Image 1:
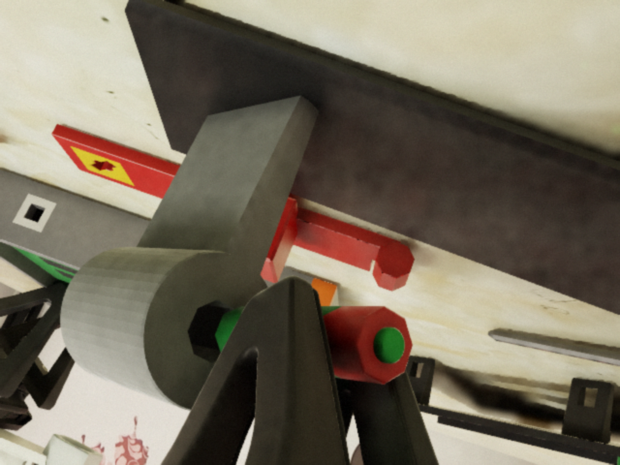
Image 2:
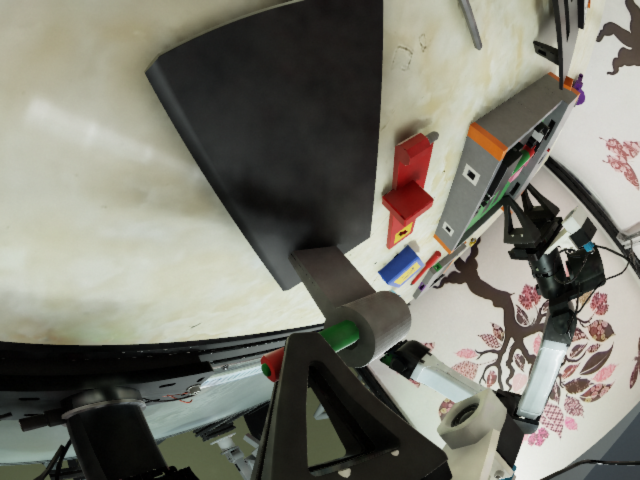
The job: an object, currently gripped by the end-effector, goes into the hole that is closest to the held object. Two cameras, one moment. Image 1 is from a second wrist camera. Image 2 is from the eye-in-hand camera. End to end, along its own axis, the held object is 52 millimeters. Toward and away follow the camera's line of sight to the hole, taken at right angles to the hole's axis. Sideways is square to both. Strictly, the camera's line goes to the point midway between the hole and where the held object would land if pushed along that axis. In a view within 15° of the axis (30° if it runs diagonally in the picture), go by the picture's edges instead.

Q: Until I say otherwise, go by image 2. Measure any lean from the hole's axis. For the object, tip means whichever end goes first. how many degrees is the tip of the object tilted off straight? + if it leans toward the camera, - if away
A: +9°
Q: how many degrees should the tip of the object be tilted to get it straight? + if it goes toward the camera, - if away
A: -9°
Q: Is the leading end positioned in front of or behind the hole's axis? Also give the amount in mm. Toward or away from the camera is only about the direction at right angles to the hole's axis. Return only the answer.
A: In front, 5.6 mm
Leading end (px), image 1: (239, 334)
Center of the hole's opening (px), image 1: (214, 331)
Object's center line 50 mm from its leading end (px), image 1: (386, 345)
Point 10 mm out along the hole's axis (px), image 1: (241, 336)
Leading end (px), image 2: (351, 330)
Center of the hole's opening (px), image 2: (347, 338)
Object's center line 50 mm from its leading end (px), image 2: (267, 369)
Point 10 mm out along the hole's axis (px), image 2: (335, 344)
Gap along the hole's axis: 0.9 mm
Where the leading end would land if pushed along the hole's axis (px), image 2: (352, 330)
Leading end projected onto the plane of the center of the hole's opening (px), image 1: (237, 334)
